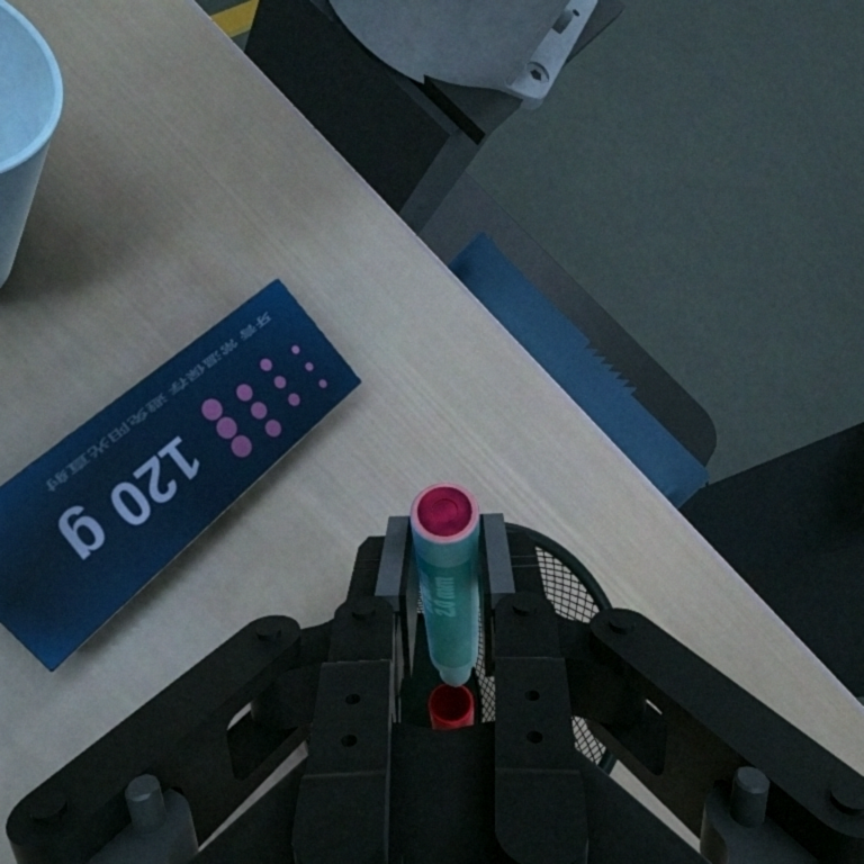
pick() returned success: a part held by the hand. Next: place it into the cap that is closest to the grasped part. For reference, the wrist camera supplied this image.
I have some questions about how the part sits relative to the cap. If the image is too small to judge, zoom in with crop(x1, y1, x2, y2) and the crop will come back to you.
crop(400, 600, 540, 740)
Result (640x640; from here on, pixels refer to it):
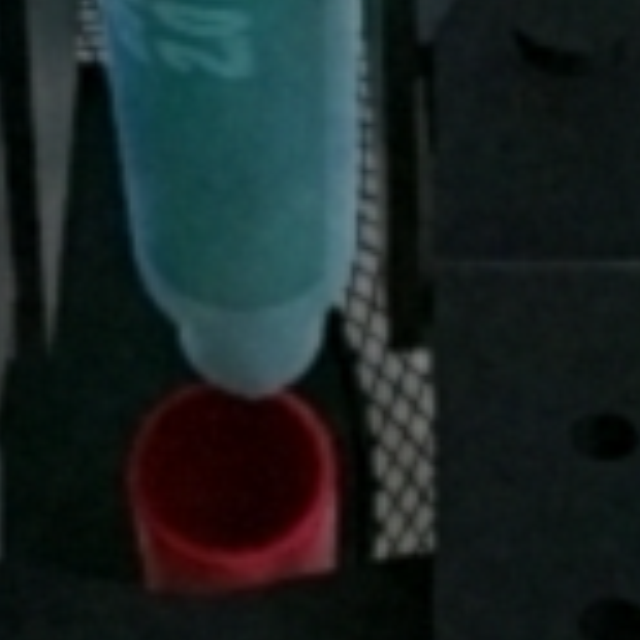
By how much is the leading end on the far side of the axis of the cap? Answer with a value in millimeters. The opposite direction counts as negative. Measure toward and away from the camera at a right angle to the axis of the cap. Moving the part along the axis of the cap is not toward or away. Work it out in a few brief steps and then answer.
Leading end at x=254, y=378, cap at x=231, y=469
Gap along the axis ≈ 3.5 mm
Pushed straight in, it lands at x=256, y=400
Its miss has a component of 66.8 px farther from the camera
Scale that way ≈ 11.4 px/mm
Offset = 66.8 / 11.4 = 5.9 mm
So: +5.9
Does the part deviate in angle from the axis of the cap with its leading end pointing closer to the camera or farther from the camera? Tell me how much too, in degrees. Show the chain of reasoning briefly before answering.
Leading end at x=254, y=378
50 mm back along its center line: x=240, y=169
If it were straight, that would be at x=229, y=25
The difference has a component of 134.2 px closer to the camera
At about 12.14 px/mm, that's 134.2 / 12.14 = 11.1 mm
Its tail end leans asin(11.1 / 50) = 13° that way, so its leading end points farther from the camera
So: 13 deg farther
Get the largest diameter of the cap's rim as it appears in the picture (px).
172
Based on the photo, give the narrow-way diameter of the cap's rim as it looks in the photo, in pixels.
159
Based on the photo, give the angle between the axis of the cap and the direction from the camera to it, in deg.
28
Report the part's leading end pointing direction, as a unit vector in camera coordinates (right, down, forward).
[0.04, 0.56, 0.83]
